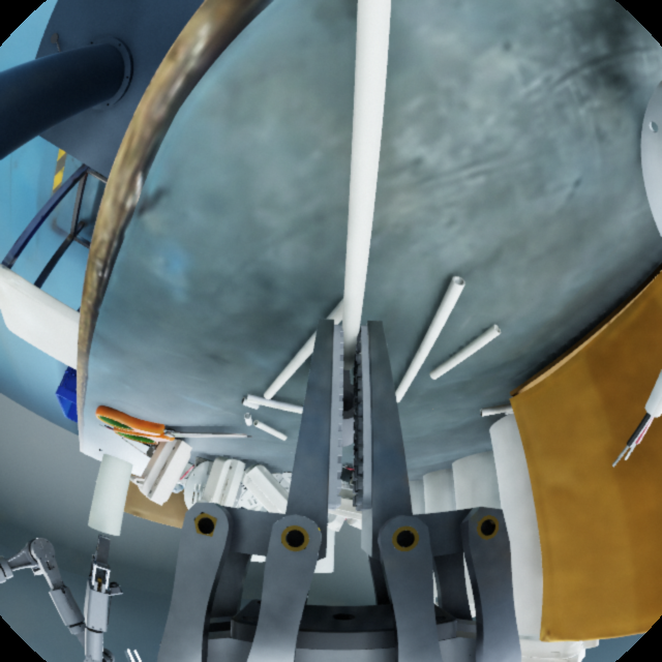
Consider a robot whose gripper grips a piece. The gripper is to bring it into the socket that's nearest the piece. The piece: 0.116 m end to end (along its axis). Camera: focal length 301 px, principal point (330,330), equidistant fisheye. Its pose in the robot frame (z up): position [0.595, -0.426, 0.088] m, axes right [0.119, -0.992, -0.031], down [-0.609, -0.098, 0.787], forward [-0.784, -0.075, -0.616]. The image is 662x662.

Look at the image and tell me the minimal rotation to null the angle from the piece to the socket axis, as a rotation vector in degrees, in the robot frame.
[0, -1, 1]

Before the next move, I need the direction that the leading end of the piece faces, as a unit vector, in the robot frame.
[-0.99, -0.11, 0.01]

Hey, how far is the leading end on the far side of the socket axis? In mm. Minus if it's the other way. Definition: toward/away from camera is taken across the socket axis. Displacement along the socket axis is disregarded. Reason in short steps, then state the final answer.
Leading end at (347,364), socket at (344,400)
Gap along the axis ≈ 23.8 mm
Pushed straight in, it lands at (345,393)
Its miss has a component of 7.5 px further from the camera
Scale that way ≈ 2.1 px/mm
Offset = 7.5 / 2.1 = 3.6 mm
=> 3.6

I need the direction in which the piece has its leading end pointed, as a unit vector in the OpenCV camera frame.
[-0.01, 0.62, 0.78]

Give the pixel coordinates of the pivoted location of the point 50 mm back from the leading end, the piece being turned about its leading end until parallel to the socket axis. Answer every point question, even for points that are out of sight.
(353,250)
